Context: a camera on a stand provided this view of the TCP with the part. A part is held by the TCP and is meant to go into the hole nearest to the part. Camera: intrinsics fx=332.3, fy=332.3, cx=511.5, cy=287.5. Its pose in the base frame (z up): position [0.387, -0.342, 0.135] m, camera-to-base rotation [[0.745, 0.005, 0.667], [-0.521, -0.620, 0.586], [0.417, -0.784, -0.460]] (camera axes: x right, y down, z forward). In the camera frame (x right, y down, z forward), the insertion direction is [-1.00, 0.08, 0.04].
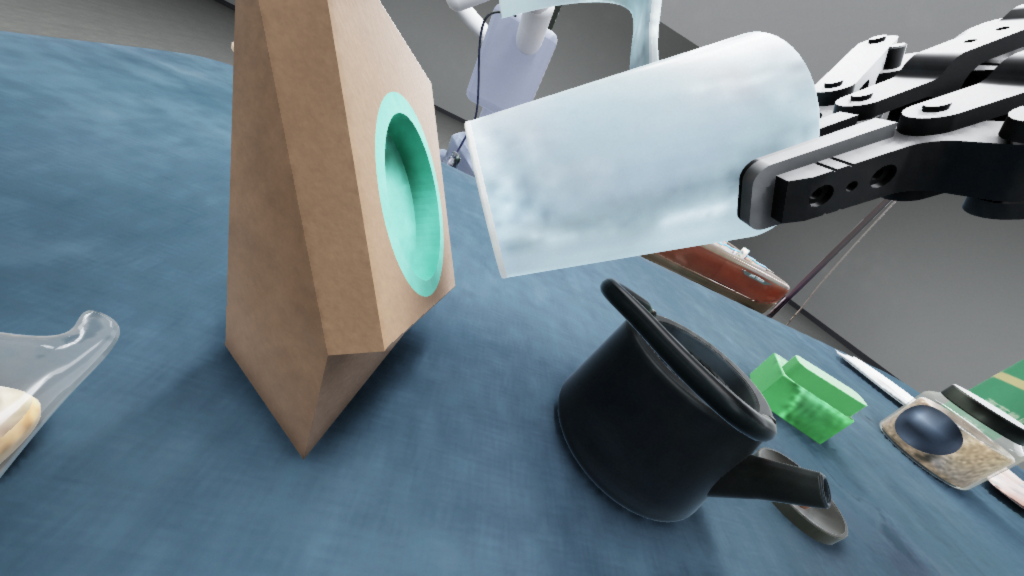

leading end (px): [484, 205]
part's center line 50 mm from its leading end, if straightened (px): [606, 194]
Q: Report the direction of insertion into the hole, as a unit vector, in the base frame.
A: [-0.71, 0.49, -0.50]
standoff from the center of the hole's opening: 26.5 mm
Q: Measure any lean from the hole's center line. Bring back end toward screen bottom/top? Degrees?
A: Toward screen bottom, 8°
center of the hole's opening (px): [418, 201]
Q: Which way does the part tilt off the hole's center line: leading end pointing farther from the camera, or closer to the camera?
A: closer
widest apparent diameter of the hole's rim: 169 px
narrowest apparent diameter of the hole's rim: 48 px
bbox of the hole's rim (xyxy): [385, 113, 440, 280]
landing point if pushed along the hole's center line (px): [421, 210]
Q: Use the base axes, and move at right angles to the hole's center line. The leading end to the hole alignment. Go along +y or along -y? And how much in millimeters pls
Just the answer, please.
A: +y, 0.7 mm
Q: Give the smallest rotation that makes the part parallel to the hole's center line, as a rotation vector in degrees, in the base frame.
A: [6, 4, -5]
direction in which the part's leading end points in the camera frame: [-0.97, 0.23, 0.00]
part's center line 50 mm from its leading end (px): [602, 177]
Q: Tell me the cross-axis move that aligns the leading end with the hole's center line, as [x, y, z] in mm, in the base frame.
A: [-1.8, 0.7, 3.4]
